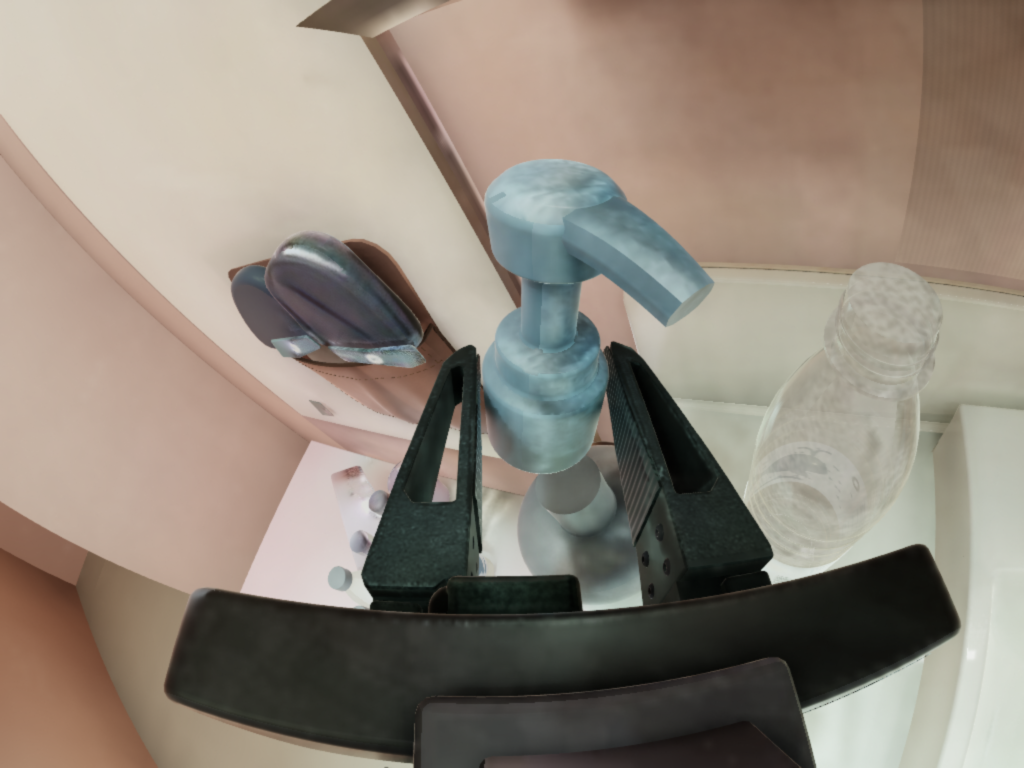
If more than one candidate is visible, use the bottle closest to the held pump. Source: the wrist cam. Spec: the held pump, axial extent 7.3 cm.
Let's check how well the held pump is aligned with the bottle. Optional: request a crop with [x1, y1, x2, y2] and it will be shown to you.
[330, 190, 760, 620]
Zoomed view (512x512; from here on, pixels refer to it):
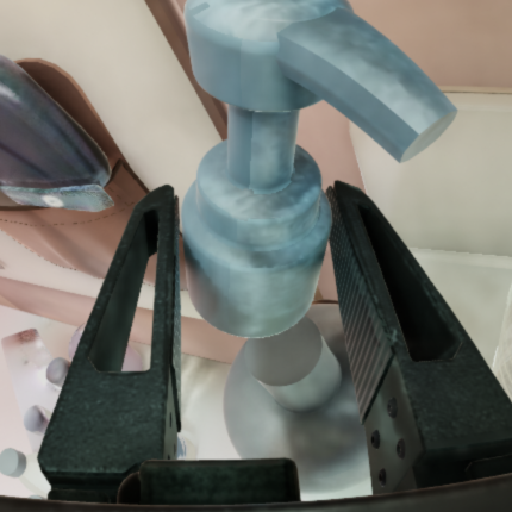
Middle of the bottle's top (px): (282, 348)
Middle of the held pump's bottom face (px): (251, 282)
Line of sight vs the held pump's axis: 34 degrees
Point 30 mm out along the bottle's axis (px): (249, 302)
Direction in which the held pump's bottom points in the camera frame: [0.01, 0.63, 0.77]
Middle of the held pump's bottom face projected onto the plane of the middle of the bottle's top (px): (294, 346)

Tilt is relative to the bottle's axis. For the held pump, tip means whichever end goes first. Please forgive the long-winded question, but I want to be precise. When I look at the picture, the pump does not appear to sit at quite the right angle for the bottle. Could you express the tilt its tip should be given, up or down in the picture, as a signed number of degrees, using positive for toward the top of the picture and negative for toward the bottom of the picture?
+3°

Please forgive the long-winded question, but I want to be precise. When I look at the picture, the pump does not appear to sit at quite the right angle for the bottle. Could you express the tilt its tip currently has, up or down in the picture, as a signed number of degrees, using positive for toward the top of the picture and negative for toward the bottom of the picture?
-3°

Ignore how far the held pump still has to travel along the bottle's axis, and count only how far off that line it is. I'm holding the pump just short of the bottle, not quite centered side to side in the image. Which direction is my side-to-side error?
Rightward.

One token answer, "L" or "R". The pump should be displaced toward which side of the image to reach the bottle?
L

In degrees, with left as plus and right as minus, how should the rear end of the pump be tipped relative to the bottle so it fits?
+22°

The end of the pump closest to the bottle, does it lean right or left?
It leans left.
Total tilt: 22 degrees
